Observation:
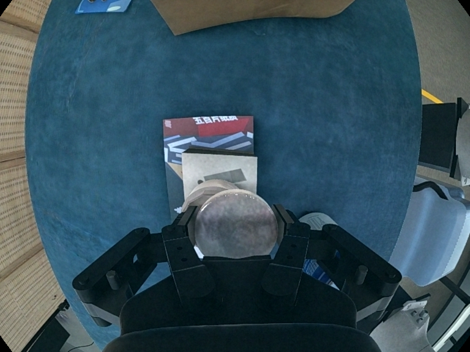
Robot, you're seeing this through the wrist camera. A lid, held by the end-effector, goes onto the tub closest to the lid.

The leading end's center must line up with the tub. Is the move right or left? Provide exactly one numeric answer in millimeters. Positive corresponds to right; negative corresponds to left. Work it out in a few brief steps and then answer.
Leading end at [235, 227], tub at [212, 225]
Gap along the axis ≈ 4.6 mm
Pushed straight on, it lands at [235, 224]
Its miss has a component of 22.6 px right
Scale that way ≈ 1.32 px/mm
Offset = 22.6 / 1.32 = 17.1 mm
So: -17.1
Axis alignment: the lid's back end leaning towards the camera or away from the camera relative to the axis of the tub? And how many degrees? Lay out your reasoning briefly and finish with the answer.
Leading end at [235, 227]
10 mm back along its center line: [235, 232]
If it were straight, that would be at [235, 233]
The difference has a component of 1.2 px towards the camera
At about 1.25 px/mm, that's 1.2 / 1.25 = 1.0 mm
Its back end leans asin(1.0 / 10) = 6° that way, so its leading end points away from the camera
So: towards, 6°
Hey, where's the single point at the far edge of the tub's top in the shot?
[210, 253]
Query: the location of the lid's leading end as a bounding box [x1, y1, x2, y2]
[196, 188, 274, 260]
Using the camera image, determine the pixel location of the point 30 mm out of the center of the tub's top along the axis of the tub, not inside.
[207, 246]
